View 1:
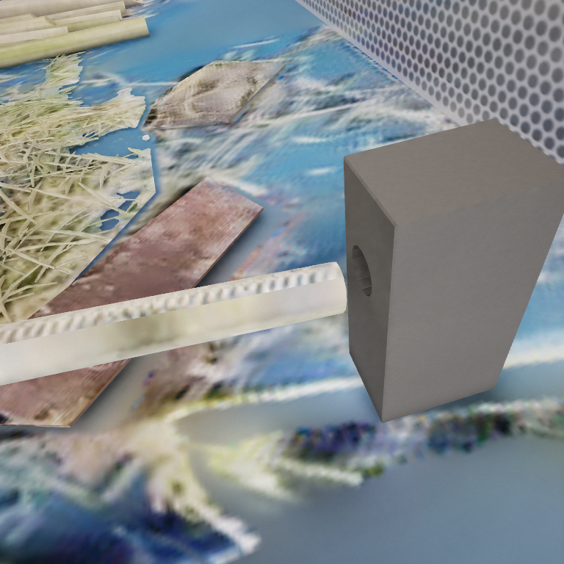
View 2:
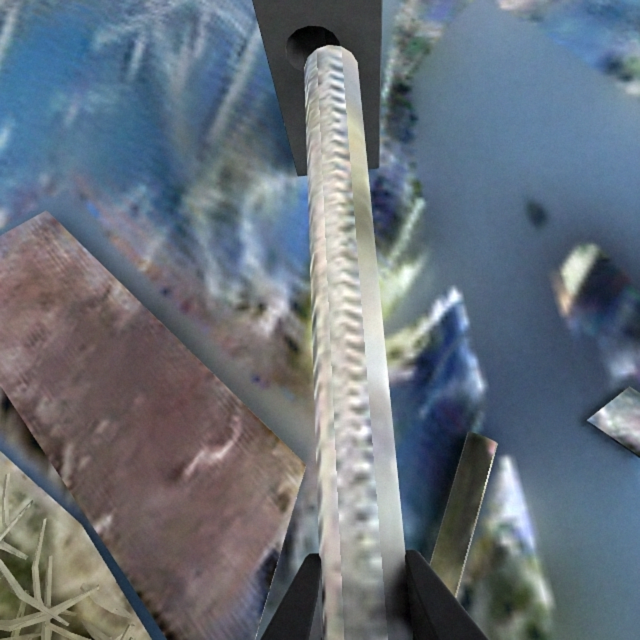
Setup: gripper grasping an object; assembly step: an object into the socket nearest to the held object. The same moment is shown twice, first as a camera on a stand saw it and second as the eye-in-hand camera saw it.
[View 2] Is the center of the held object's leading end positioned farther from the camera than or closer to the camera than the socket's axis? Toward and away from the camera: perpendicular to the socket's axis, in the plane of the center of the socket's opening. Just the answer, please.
Closer
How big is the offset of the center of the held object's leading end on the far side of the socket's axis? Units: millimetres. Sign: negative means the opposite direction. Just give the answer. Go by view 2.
-1.8
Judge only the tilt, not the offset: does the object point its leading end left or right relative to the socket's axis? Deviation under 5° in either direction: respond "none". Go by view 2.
none
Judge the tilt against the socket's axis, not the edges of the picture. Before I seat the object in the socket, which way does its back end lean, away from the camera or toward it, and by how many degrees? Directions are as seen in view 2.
Toward the camera, by 6 degrees.
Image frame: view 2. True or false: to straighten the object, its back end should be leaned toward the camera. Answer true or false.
false
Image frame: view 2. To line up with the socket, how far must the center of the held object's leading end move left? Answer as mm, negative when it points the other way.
5.9
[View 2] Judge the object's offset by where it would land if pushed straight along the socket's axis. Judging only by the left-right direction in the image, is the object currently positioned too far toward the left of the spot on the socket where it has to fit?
No
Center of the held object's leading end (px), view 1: (338, 287)
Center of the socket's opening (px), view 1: (361, 270)
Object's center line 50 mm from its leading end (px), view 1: (194, 315)
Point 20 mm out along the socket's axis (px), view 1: (308, 285)
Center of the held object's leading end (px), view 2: (331, 70)
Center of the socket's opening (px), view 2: (312, 50)
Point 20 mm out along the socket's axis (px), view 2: (314, 97)
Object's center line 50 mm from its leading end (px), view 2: (338, 189)
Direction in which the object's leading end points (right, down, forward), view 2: [-0.03, -0.91, 0.41]
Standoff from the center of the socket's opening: 10.8 mm
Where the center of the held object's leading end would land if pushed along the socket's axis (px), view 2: (329, 44)
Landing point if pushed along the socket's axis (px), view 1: (368, 278)
